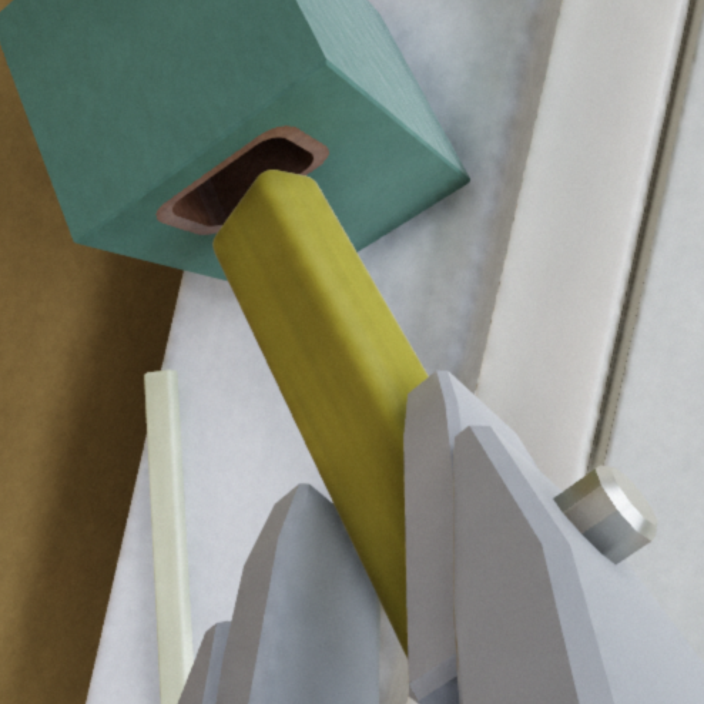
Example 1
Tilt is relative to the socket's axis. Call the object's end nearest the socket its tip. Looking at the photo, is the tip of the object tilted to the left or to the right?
To the left.
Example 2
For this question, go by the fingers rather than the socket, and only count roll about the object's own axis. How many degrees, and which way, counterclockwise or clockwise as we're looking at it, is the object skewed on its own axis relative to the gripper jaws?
13 degrees counterclockwise
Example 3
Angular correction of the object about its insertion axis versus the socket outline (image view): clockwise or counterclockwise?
clockwise
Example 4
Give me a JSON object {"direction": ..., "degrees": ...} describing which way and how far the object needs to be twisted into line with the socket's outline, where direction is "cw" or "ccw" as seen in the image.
{"direction": "cw", "degrees": 19}
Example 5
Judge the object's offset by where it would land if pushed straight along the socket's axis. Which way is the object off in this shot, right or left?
It's off to the right.
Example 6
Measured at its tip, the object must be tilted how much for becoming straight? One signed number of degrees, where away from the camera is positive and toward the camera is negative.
-11°
